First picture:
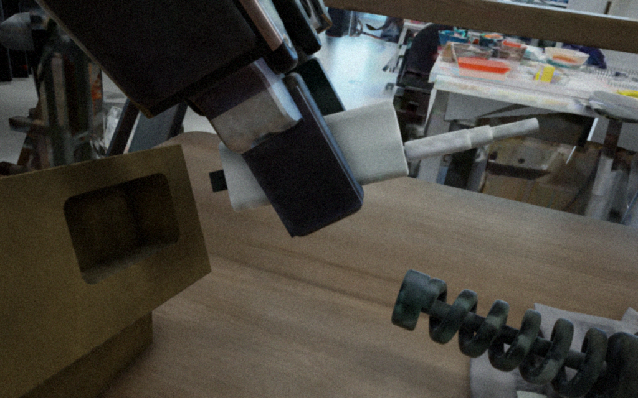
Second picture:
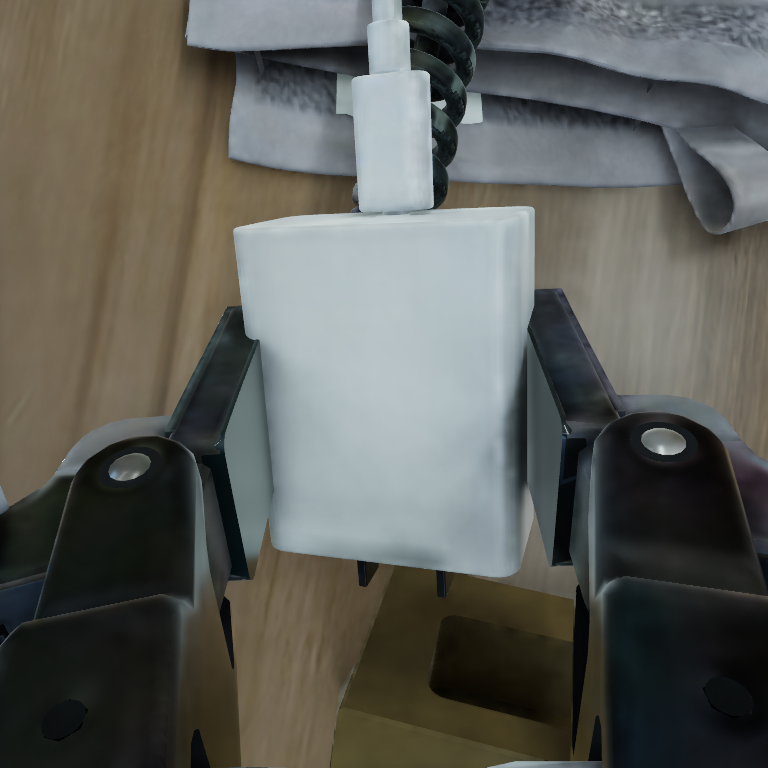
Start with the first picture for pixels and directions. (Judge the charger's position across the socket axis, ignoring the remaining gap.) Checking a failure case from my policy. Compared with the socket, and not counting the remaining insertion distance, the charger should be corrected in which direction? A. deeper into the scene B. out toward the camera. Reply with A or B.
B

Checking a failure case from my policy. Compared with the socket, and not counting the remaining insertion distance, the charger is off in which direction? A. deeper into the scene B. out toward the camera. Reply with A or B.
A

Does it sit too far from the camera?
Yes.

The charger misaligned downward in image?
No

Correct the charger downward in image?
Yes

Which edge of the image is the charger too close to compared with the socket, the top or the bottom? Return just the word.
top

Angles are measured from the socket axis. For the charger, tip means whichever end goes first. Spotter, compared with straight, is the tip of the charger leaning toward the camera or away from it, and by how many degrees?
Toward the camera, 10°

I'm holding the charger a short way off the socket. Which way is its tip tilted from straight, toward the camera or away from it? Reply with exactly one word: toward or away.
toward

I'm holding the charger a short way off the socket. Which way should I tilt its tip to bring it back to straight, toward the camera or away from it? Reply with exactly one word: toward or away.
away

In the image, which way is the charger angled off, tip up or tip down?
Tip down

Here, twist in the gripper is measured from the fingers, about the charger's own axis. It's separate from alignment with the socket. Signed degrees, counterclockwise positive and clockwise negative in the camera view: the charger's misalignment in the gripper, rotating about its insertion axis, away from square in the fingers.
-17°

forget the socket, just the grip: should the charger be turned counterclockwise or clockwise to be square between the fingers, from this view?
counterclockwise

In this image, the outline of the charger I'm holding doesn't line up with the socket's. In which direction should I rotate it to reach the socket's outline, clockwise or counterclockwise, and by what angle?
Counterclockwise, 7°.
